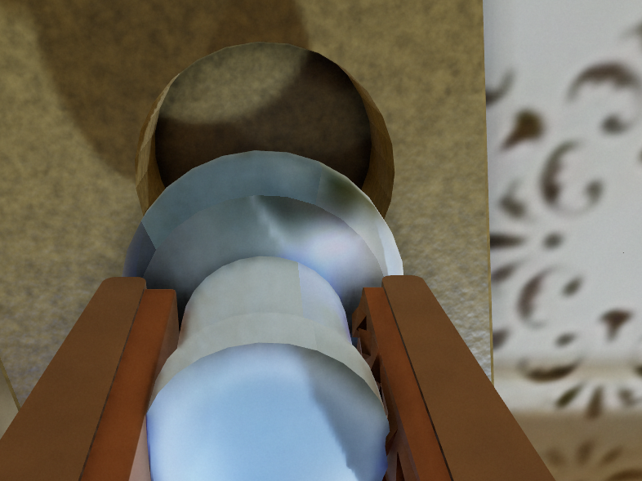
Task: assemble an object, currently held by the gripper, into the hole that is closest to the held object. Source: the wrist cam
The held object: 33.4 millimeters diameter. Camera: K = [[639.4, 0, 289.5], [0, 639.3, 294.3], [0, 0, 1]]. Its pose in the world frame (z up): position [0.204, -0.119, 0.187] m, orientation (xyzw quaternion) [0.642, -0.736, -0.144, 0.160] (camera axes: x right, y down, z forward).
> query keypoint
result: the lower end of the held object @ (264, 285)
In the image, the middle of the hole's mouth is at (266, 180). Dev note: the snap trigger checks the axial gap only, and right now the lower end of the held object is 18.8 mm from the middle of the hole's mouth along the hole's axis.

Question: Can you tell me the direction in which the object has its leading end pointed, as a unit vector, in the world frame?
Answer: [-0.02, -0.01, -1.00]
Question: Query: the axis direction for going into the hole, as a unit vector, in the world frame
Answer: [0.00, 0.00, -1.00]
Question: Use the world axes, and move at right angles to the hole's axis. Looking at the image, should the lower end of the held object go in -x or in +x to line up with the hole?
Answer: +x
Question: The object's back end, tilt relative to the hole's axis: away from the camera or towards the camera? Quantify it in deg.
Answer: Towards, 1 degree
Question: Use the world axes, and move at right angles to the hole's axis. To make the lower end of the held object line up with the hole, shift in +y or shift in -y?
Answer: -y
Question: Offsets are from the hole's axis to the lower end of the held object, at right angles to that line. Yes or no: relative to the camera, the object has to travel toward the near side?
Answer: Yes
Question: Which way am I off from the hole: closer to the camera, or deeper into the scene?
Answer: Deeper into the scene.
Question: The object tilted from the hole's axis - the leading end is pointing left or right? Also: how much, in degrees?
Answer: 0 degrees
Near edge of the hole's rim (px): (259, 41)
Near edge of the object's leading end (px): (257, 150)
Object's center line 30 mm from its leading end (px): (266, 429)
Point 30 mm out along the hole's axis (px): (270, 255)
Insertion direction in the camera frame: [-0.05, -0.42, 0.91]
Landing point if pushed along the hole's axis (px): (262, 235)
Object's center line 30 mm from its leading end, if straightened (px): (269, 434)
